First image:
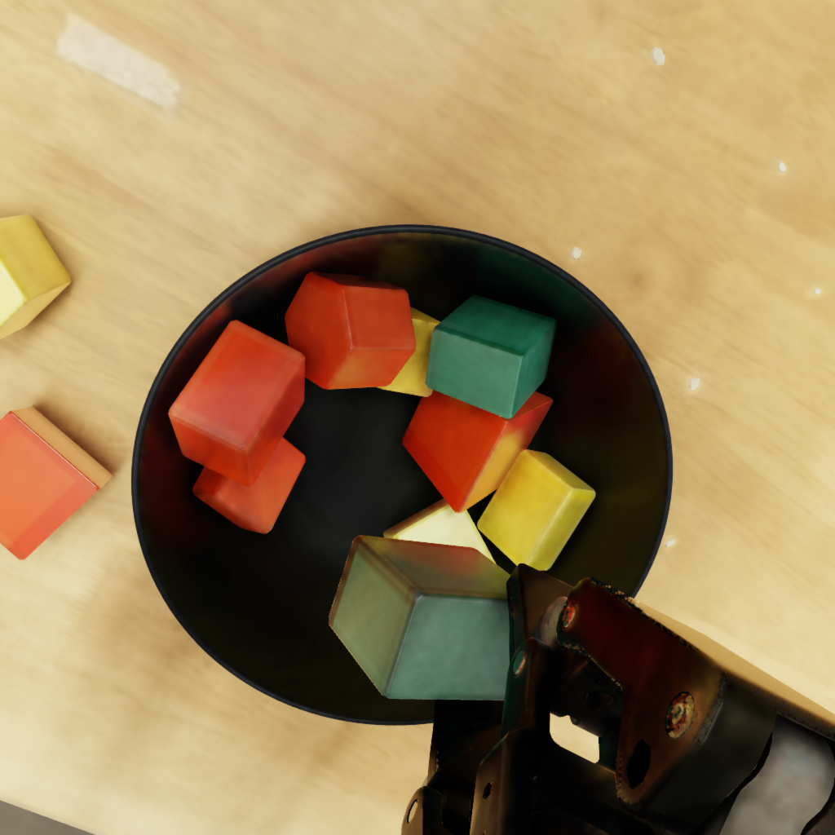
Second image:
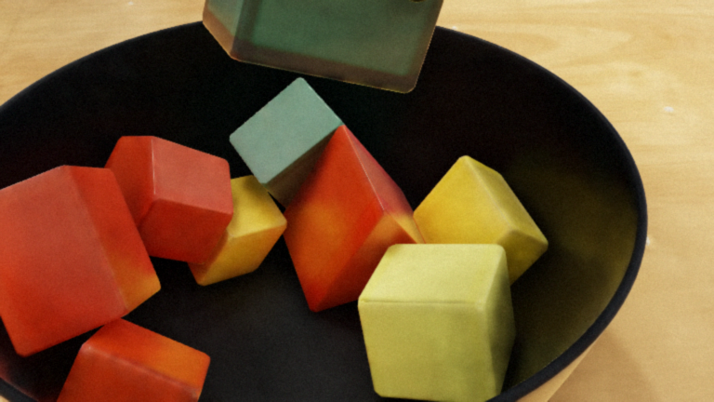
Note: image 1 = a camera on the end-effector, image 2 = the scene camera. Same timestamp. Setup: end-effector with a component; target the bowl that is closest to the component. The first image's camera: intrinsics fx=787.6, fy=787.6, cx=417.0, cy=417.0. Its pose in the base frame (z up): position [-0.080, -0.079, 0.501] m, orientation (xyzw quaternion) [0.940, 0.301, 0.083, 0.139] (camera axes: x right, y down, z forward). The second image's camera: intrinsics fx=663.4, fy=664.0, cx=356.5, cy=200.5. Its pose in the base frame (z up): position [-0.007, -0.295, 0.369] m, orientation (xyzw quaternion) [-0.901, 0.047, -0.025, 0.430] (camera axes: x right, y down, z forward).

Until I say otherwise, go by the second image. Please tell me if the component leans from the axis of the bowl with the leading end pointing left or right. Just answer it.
left
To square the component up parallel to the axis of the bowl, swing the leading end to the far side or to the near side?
far side
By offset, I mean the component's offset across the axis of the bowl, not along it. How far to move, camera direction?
11.2 mm away from the camera.
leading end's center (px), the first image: (403, 583)
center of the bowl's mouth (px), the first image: (408, 502)
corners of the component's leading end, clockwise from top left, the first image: (354, 531), (475, 546), (446, 629), (325, 622)
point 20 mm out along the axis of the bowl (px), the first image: (412, 530)
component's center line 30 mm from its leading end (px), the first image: (455, 637)
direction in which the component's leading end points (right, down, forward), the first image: [-0.46, -0.28, 0.84]
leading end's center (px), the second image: (306, 58)
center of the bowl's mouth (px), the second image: (293, 146)
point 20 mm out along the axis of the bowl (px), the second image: (288, 75)
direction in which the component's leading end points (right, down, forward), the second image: [-0.30, 0.88, 0.38]
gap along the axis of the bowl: 29.9 mm
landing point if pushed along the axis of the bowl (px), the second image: (311, 171)
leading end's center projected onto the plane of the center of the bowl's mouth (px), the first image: (398, 535)
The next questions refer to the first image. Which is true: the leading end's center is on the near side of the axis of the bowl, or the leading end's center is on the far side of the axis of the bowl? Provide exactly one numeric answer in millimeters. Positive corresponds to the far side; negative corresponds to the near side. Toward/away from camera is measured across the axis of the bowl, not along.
+11.0
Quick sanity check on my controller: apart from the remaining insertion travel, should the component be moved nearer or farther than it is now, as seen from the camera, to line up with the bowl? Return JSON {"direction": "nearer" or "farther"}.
{"direction": "nearer"}
